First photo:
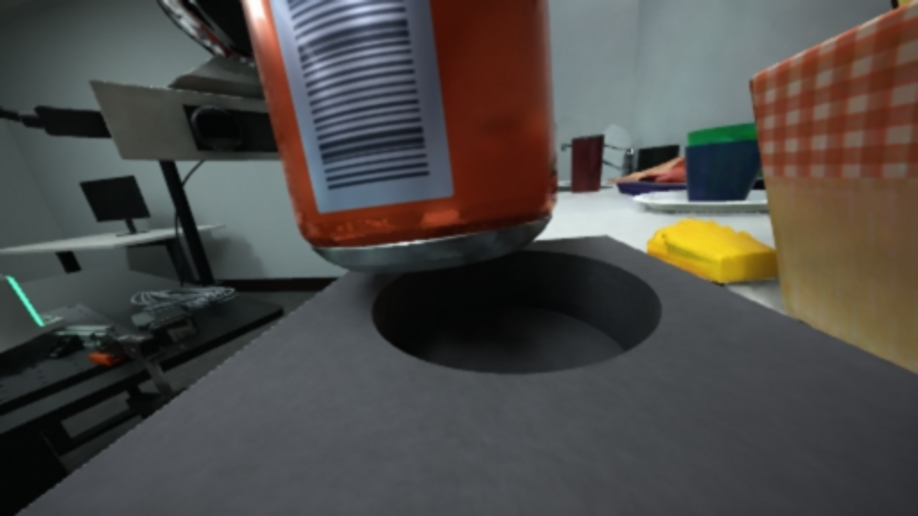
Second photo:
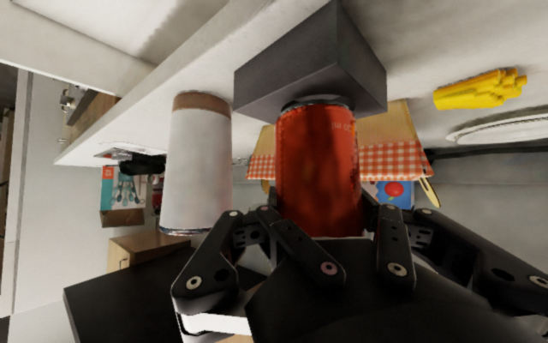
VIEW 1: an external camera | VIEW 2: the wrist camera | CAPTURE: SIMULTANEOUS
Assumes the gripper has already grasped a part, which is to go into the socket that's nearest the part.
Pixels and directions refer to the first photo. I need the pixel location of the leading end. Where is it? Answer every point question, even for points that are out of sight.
[438, 248]
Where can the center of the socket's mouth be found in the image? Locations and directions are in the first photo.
[503, 284]
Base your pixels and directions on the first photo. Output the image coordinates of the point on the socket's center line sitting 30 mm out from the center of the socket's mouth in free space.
[498, 165]
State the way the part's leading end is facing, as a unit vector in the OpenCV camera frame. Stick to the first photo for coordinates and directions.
[0.12, 0.97, 0.21]
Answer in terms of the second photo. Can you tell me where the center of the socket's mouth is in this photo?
[316, 111]
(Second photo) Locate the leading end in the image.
[312, 114]
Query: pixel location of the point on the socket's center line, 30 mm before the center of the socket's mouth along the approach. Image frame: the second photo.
[316, 142]
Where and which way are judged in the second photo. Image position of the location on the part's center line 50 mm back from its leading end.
[315, 172]
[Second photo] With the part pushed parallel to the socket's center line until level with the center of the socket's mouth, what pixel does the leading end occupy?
[312, 103]
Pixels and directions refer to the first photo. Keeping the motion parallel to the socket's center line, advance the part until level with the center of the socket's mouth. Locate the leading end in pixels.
[442, 279]
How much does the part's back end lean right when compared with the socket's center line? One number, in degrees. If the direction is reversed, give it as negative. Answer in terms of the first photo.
-2
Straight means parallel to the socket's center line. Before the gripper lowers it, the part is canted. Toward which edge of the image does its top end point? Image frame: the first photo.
Left
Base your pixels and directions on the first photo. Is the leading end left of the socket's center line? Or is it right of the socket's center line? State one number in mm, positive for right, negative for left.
-17.0
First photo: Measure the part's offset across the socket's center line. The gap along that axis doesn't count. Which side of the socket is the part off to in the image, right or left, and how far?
Left, 17.0 mm
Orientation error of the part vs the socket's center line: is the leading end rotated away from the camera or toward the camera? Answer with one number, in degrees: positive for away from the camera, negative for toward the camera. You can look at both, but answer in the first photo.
-4
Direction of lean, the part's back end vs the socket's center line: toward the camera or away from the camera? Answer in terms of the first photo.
away
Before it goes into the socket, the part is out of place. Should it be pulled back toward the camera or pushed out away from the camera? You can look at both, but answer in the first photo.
Pulled back
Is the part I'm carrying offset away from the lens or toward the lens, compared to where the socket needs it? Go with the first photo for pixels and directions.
It's offset away from the lens.
